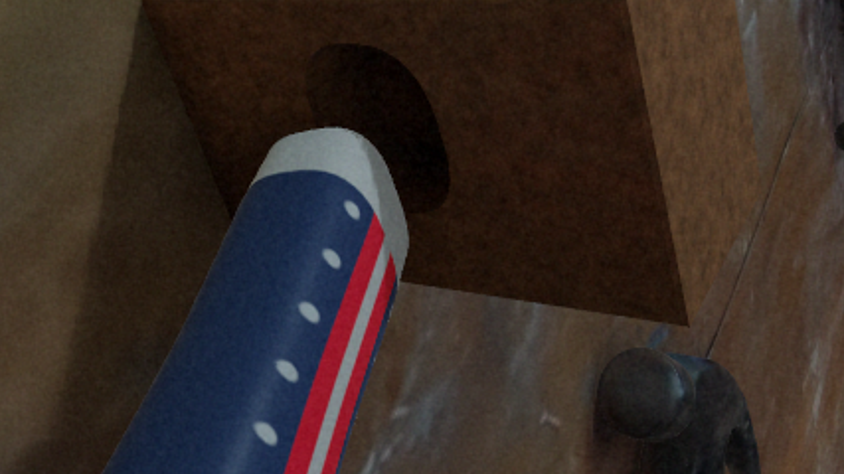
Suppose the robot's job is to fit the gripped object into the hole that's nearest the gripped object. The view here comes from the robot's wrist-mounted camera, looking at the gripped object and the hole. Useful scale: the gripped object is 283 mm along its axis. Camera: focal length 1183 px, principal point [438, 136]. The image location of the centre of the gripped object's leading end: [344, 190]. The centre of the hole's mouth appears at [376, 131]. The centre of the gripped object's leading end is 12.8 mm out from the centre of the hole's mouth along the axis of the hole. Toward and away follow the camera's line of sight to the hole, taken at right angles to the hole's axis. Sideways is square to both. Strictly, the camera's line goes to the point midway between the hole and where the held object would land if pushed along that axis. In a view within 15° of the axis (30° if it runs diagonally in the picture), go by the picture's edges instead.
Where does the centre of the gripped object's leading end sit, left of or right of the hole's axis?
right

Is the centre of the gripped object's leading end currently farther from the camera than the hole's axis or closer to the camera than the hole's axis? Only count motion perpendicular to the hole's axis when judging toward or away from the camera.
farther

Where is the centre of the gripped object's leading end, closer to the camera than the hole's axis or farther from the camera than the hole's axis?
farther

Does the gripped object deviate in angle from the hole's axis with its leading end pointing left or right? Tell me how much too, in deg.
left, 13 deg

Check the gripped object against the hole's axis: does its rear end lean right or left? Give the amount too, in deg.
right, 13 deg

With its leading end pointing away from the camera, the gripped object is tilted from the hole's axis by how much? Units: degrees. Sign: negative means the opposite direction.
+16

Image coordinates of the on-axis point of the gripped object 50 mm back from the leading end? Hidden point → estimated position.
[258, 401]

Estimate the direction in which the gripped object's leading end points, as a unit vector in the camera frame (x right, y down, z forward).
[0.17, -0.53, 0.83]

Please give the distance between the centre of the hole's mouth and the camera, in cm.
20.8 cm

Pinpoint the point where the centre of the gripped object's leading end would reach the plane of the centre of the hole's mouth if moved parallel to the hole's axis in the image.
[384, 149]
